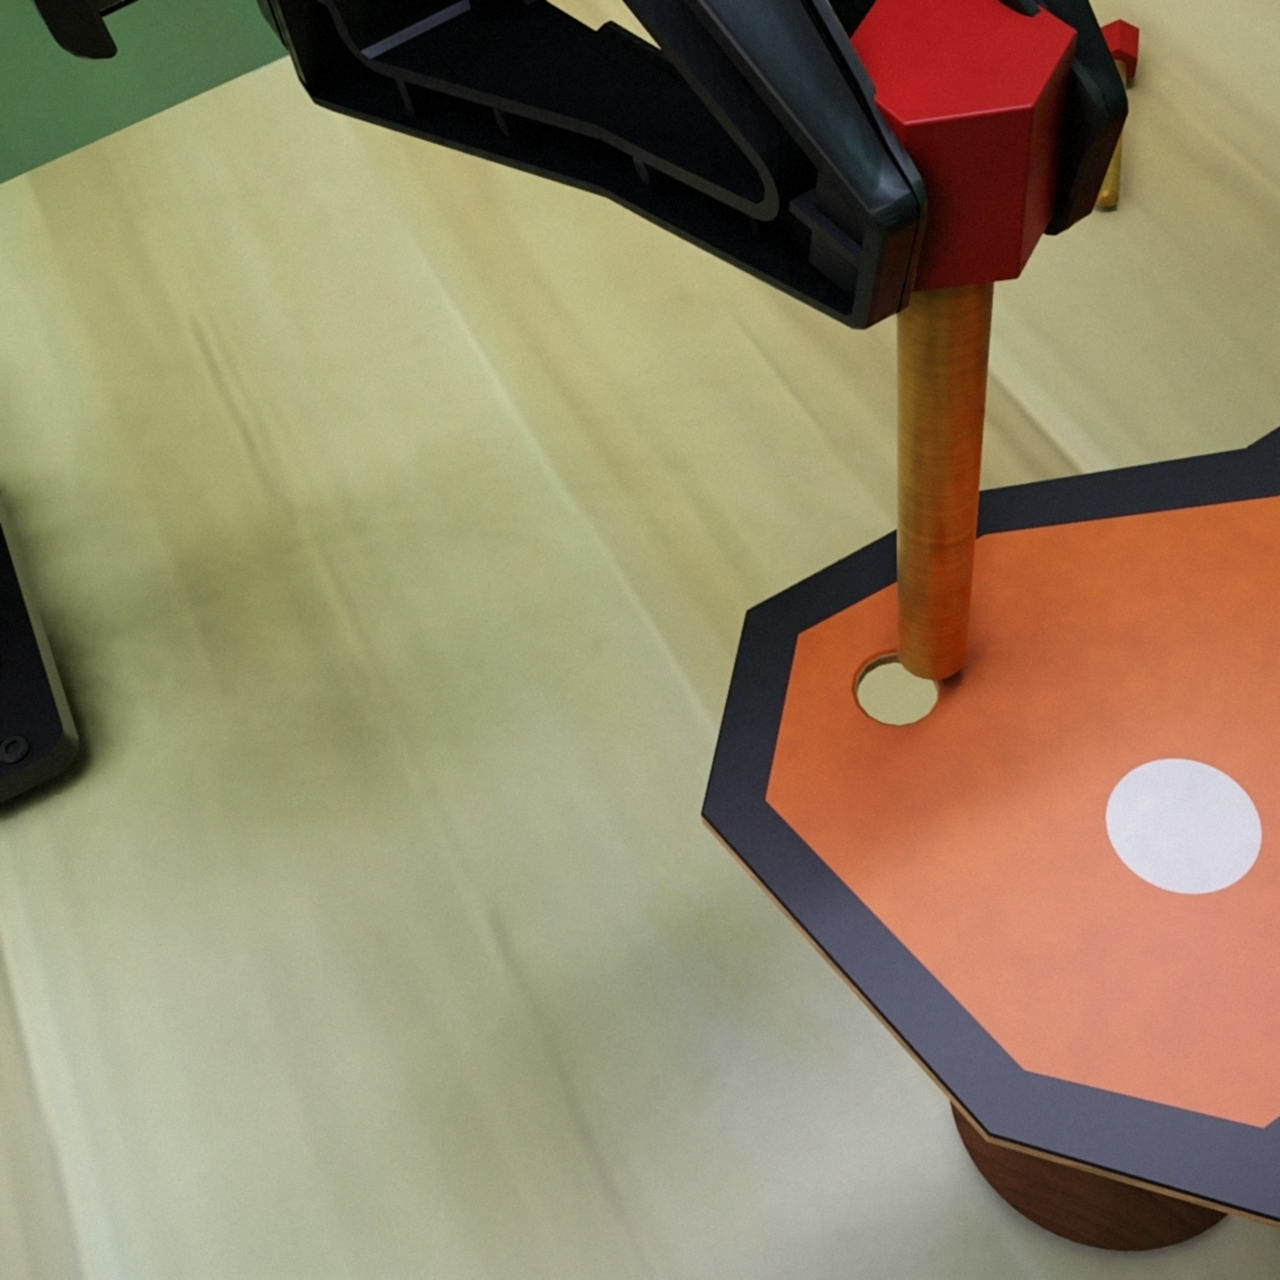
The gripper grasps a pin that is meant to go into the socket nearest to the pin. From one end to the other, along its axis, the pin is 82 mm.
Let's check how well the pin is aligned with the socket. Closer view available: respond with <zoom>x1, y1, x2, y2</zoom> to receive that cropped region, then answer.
<zoom>760, 480, 1050, 770</zoom>
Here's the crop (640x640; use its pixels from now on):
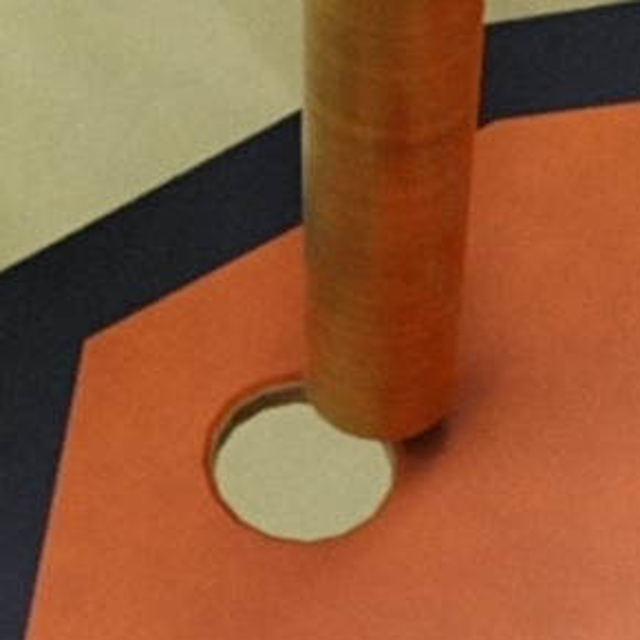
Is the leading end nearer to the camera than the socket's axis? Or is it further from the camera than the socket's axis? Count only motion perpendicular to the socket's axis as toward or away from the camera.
Further
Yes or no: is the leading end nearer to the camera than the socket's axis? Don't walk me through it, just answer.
No
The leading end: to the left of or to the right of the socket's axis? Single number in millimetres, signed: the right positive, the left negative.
3.9
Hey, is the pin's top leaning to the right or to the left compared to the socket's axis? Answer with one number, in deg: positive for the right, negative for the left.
0
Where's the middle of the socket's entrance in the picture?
[303, 456]
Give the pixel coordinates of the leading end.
[379, 391]
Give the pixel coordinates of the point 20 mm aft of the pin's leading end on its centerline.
[387, 172]
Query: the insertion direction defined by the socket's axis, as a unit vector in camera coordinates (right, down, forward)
[0.14, 0.53, 0.83]
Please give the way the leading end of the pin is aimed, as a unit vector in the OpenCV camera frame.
[0.15, 0.53, 0.83]
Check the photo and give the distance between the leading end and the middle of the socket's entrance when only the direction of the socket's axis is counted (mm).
2.4
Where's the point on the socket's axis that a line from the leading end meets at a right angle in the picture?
[303, 433]
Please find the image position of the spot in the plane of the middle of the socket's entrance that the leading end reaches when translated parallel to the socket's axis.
[378, 414]
